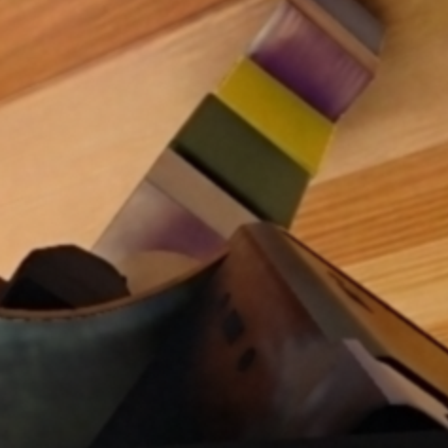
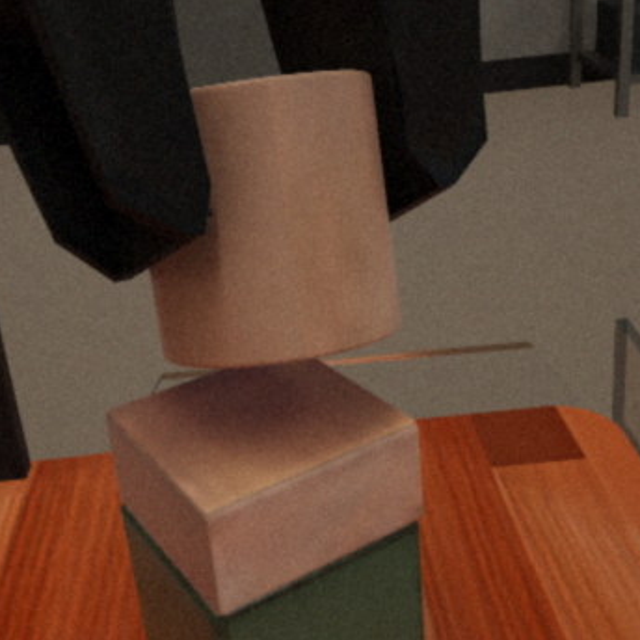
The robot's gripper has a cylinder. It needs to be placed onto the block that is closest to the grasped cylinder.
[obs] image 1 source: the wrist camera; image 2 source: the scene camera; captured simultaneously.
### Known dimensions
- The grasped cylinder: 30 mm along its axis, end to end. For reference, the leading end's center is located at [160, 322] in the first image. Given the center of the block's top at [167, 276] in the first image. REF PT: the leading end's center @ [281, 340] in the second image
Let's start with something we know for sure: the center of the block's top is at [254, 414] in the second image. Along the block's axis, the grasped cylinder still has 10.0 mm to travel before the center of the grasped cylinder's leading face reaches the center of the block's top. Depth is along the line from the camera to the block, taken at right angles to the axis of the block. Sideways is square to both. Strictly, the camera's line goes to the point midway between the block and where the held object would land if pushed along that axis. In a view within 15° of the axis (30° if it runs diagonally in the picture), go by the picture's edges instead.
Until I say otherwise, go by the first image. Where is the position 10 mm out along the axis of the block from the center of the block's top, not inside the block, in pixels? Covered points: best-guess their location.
[151, 303]
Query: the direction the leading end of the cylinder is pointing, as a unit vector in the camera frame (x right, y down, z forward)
[0.01, -0.47, 0.88]
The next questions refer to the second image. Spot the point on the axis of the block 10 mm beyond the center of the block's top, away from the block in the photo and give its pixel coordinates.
[246, 343]
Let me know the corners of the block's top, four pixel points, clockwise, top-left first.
[100, 408], [292, 339], [422, 420], [203, 515]
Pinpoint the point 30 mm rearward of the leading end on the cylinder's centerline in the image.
[247, 91]
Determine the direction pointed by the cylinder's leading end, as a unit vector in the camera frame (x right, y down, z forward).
[0.14, 0.98, 0.13]
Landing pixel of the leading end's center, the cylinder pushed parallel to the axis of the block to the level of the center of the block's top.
[289, 412]
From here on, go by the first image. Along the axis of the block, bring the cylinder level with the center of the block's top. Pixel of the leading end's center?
[175, 295]
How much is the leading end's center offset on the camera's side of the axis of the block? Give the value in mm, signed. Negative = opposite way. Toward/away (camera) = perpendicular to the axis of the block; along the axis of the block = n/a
-3
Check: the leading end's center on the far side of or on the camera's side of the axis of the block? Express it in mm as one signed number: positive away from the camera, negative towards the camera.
+3
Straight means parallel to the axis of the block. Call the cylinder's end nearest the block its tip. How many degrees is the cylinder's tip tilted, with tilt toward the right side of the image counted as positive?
-8°
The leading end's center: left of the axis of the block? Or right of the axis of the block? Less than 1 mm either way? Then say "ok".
Right
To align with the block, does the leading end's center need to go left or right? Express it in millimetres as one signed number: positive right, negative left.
-3
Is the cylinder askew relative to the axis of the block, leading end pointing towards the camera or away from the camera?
Away
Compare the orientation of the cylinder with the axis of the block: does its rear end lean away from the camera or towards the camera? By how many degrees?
Towards, 14°
